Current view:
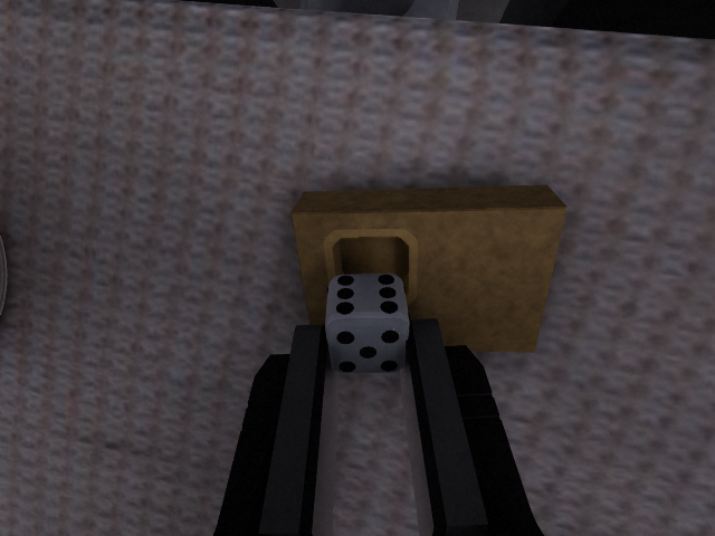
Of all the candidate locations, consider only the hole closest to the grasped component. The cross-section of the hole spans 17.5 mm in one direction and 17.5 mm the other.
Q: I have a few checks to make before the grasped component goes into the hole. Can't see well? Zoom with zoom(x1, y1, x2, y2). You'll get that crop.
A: zoom(270, 160, 490, 380)
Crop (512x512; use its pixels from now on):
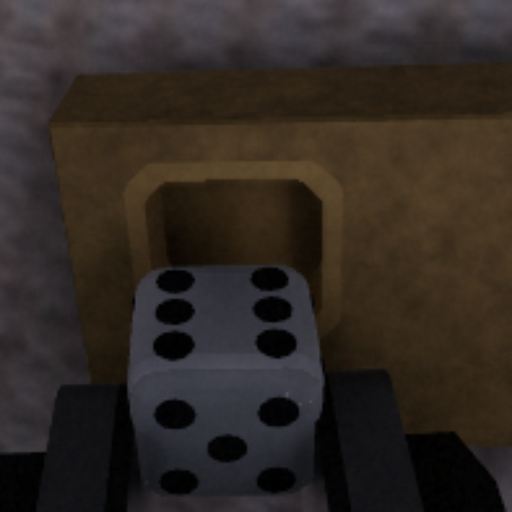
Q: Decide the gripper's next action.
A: Tilt the grasped component's tail end 7° left and 5° closer to the camera, pivoting on its leading end. Roll it 3° counterclockwise, as seen from its tail end. Then slide it straight in.
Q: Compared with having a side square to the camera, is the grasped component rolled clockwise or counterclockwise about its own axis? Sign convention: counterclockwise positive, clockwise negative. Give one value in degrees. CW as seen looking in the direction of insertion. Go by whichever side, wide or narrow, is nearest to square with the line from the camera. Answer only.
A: -1
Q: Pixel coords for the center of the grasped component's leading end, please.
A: (222, 319)
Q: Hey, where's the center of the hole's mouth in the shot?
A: (235, 257)
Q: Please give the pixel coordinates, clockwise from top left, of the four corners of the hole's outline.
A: (141, 181), (321, 179), (321, 328), (158, 327)
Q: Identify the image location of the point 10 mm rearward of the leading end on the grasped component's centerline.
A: (225, 399)
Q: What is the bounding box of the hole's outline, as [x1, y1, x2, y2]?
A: [141, 179, 321, 328]
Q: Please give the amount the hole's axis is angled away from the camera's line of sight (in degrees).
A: 32
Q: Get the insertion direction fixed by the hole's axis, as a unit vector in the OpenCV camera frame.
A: [0.10, -0.52, 0.85]
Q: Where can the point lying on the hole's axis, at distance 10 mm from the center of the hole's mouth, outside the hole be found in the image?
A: (227, 314)
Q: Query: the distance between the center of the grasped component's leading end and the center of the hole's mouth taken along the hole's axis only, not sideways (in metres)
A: 0.0108
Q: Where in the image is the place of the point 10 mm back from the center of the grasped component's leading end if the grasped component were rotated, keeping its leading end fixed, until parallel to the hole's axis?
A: (212, 390)
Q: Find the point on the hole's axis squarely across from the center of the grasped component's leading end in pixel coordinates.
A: (226, 319)
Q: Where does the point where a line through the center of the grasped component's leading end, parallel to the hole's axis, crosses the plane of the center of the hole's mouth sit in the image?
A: (231, 257)
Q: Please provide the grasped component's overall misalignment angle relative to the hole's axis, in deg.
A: 8
